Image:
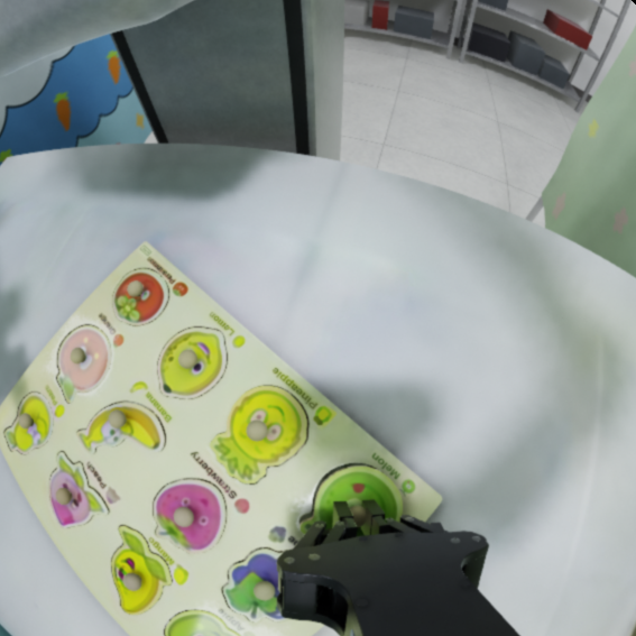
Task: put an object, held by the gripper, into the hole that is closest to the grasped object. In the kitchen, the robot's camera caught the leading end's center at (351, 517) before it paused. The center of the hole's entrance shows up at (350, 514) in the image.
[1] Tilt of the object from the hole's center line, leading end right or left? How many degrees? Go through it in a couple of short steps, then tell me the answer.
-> Leading end at (351, 517)
10 mm back along its center line: (355, 522)
If it were straight, that would be at (353, 520)
The difference has a component of 1.9 px right
At about 1.79 px/mm, that's 1.9 / 1.79 = 1.1 mm
Its back end leans asin(1.1 / 10) = 6° that way, so its leading end points left
So: Left, 6°
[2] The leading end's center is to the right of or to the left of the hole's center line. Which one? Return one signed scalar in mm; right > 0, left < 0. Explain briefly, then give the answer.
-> Leading end at (351, 517), hole at (350, 514)
Gap along the axis ≈ 6.6 mm
Pushed straight in, it lands at (350, 515)
Its miss has a component of 0.1 px left
Scale that way ≈ 1.65 px/mm
Offset = 0.1 / 1.65 = 0.1 mm
So: -0.1
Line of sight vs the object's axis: 21°
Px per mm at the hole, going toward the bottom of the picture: 1.6
